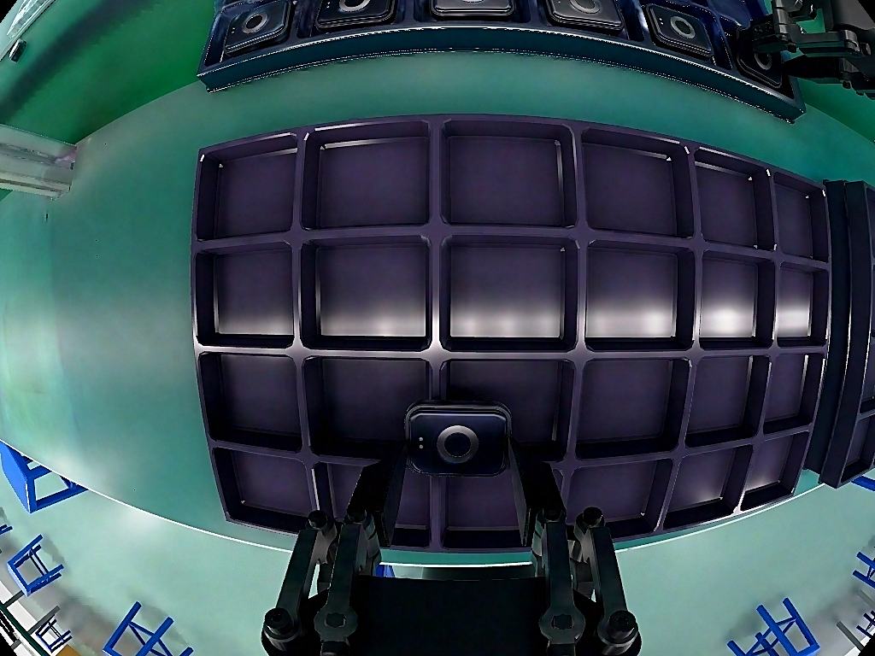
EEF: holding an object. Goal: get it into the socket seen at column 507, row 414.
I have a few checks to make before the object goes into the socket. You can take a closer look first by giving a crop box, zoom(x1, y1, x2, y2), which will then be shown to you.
zoom(280, 220, 680, 620)
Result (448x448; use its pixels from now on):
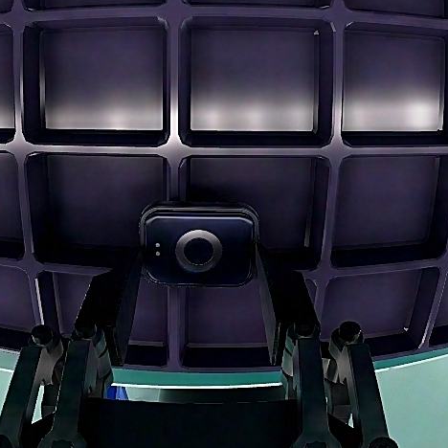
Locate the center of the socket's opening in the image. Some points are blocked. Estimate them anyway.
[254, 217]
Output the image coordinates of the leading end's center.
[199, 241]
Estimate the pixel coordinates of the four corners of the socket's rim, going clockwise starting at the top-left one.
[178, 155], [332, 155], [320, 270], [178, 272]
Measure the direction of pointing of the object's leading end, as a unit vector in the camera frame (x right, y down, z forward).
[0.07, -0.11, 0.99]
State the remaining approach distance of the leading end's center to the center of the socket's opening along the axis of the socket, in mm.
2.9 mm
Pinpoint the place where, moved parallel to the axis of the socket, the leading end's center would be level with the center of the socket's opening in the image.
[199, 239]
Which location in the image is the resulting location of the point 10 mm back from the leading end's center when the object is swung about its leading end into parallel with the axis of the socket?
[198, 250]
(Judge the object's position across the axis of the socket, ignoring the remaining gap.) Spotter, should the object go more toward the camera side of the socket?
Yes
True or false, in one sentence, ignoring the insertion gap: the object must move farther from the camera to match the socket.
False, it must not move farther from the camera.
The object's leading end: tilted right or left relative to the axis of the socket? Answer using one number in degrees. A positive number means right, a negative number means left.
0
